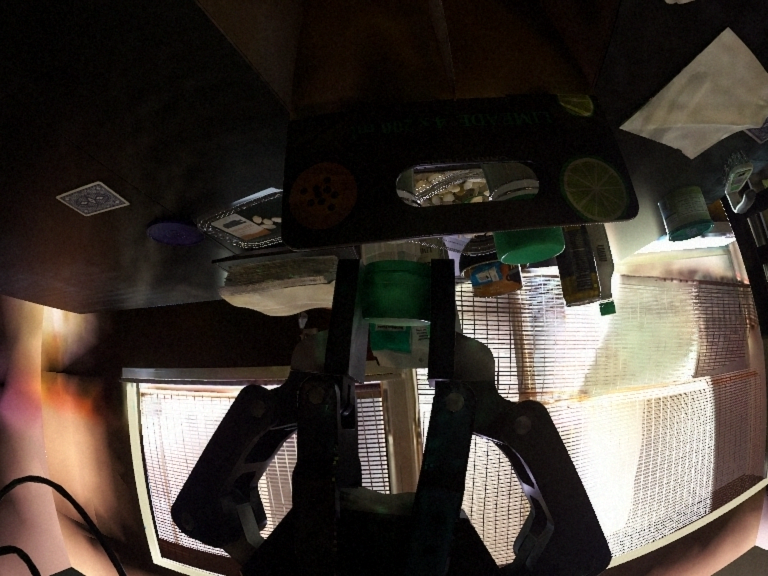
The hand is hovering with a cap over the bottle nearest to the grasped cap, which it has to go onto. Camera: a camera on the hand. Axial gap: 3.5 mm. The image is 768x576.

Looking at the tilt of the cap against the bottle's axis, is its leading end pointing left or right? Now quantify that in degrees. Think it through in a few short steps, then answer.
Leading end at [399, 269]
10 mm back along its center line: [398, 298]
If it were straight, that would be at [402, 298]
The difference has a component of 3.8 px left
At about 2.95 px/mm, that's 3.8 / 2.95 = 1.3 mm
Its back end leans asin(1.3 / 10) = 7° that way, so its leading end points right
Answer: right, 7°

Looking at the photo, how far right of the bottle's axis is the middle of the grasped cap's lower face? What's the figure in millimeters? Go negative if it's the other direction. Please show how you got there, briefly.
Leading end at [399, 269], bottle at [390, 259]
Gap along the axis ≈ 3.5 mm
Pushed straight on, it lands at [398, 260]
Its miss has a component of 8.3 px right
Scale that way ≈ 2.89 px/mm
Offset = 8.3 / 2.89 = 2.9 mm
Answer: 2.9

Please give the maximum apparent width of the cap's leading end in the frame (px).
72 px

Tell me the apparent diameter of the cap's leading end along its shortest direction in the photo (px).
19 px

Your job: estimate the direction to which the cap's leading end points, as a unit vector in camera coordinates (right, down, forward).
[0.05, -0.98, 0.21]

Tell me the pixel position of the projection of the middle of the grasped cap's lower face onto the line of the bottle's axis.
[391, 269]
